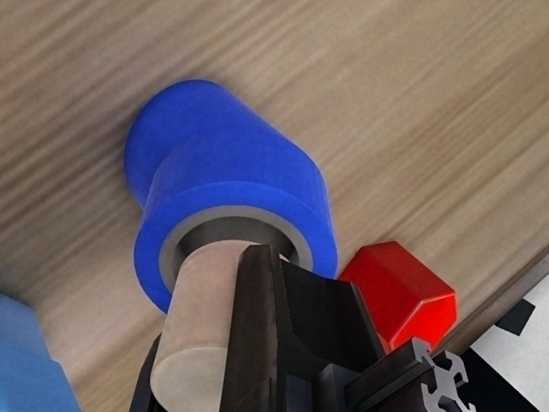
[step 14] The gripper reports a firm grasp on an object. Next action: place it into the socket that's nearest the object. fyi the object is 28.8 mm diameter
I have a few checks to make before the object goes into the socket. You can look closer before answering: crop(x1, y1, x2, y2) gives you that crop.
crop(110, 170, 350, 410)
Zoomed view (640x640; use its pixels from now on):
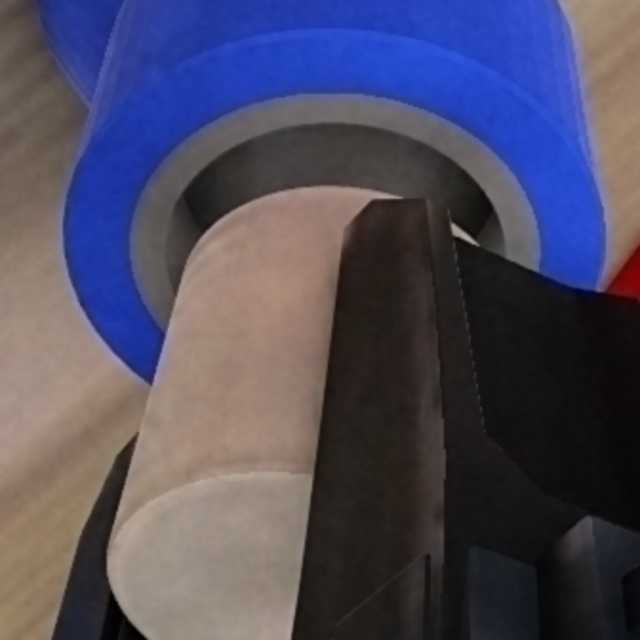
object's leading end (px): (346,304)
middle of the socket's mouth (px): (335,260)
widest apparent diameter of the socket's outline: 341 px
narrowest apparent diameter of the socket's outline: 258 px
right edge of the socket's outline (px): (505,267)
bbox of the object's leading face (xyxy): [183, 181, 510, 412]
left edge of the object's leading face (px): (183,287)
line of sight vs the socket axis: 41°
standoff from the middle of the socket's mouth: 7.4 mm
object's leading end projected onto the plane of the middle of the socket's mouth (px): (348,248)
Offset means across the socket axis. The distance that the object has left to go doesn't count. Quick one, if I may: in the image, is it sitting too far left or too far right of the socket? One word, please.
right
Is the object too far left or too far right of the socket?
right
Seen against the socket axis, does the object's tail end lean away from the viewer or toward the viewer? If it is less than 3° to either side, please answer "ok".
away
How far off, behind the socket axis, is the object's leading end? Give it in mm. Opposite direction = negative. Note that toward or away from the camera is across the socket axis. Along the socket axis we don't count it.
-1.5
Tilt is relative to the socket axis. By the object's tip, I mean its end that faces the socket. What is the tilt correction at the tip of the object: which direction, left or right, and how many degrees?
Left, 5°
